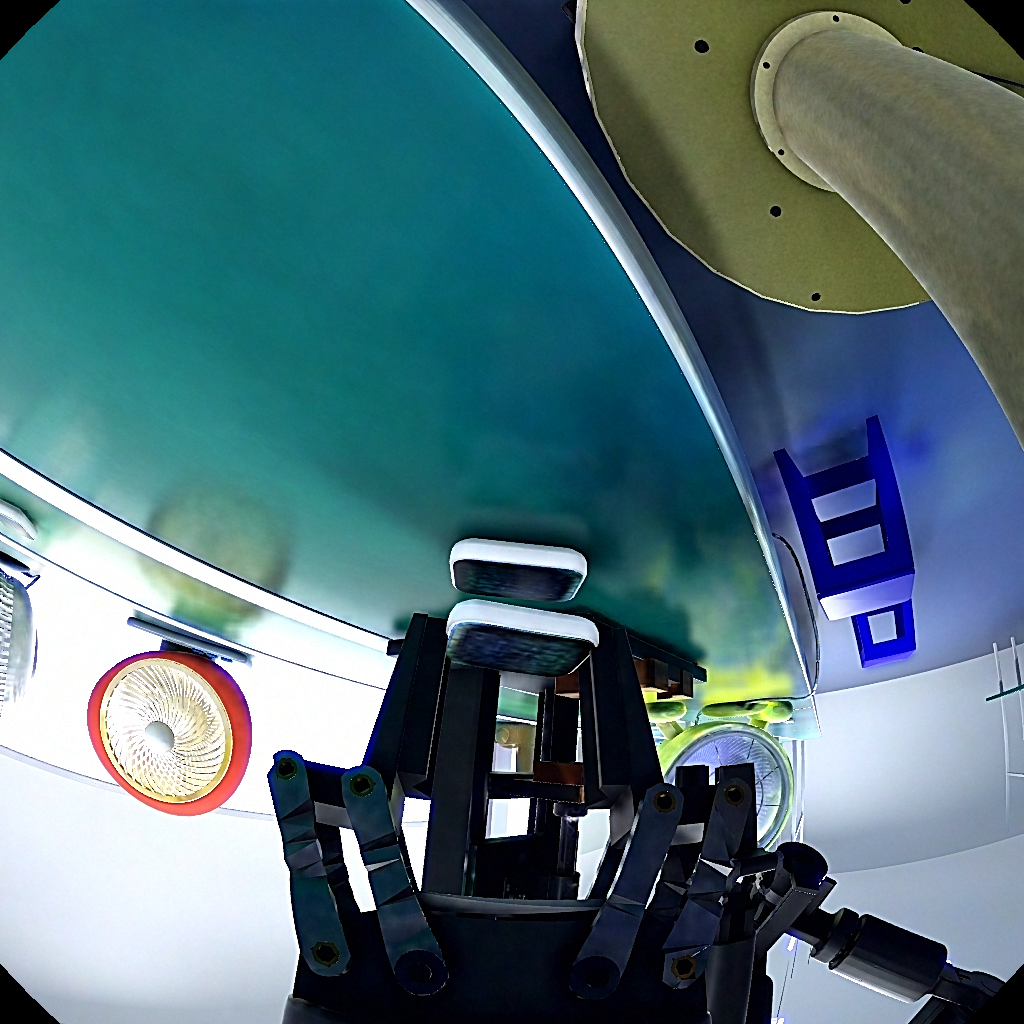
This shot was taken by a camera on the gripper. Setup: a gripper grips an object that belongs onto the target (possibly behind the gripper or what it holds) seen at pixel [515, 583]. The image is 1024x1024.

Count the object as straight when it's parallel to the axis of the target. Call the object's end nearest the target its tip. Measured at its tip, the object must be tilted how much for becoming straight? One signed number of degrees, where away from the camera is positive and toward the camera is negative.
-11.0°

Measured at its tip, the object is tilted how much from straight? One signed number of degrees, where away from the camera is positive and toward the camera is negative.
+11.0°

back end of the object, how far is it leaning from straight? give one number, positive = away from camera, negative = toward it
-11.0°

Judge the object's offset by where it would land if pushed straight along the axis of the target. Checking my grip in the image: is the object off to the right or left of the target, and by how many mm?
Right, 2.1 mm

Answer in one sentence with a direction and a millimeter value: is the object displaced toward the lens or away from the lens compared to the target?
It is displaced 7.1 mm toward the lens.

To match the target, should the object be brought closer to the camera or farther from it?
Farther

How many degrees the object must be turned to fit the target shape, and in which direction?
9.3° counterclockwise

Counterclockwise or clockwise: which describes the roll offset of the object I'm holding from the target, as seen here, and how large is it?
Clockwise, 9.3°.

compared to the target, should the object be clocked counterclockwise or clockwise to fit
counterclockwise

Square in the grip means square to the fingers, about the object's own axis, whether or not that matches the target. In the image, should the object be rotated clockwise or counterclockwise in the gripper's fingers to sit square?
counterclockwise

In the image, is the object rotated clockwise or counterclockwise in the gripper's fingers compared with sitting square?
clockwise

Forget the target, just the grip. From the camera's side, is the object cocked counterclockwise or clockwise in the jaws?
clockwise
